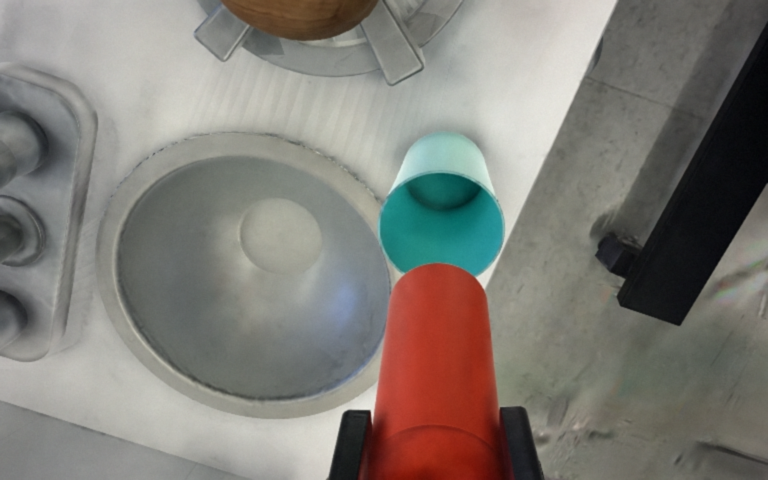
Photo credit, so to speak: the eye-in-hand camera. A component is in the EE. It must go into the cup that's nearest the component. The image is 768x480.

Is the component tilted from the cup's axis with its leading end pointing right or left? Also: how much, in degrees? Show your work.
Leading end at x=438, y=303
50 mm back along its center line: x=436, y=394
If it were straight, that would be at x=433, y=390
The difference has a component of 3.3 px right
At about 3.47 px/mm, that's 3.3 / 3.47 = 1.0 mm
Its back end leans asin(1.0 / 50) = 1° that way, so its leading end points left
Answer: 1° left

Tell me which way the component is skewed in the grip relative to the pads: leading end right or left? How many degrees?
1° right

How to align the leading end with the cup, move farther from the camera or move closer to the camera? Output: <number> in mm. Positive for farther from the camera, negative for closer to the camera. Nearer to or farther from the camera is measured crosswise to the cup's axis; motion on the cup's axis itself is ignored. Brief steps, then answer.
Leading end at x=438, y=303, cup at x=440, y=230
Gap along the axis ≈ 32.7 mm
Pushed straight in, it lands at x=440, y=261
Its miss has a component of 31.1 px farther from the camera
Scale that way ≈ 2.33 px/mm
Offset = 31.1 / 2.33 = 13.3 mm
Answer: -13.3

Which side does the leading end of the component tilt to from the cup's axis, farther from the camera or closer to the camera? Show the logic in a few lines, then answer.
Leading end at x=438, y=303
50 mm back along its center line: x=436, y=394
If it were straight, that would be at x=433, y=390
The difference has a component of 3.7 px farther from the camera
At about 2.82 px/mm, that's 3.7 / 2.82 = 1.3 mm
Its back end leans asin(1.3 / 50) = 1° that way, so its leading end points closer to the camera
Answer: Closer
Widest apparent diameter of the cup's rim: 122 px
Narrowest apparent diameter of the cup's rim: 111 px
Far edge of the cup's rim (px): x=437, y=284
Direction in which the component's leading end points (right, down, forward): [0.07, -0.45, 0.89]
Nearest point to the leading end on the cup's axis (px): x=438, y=270
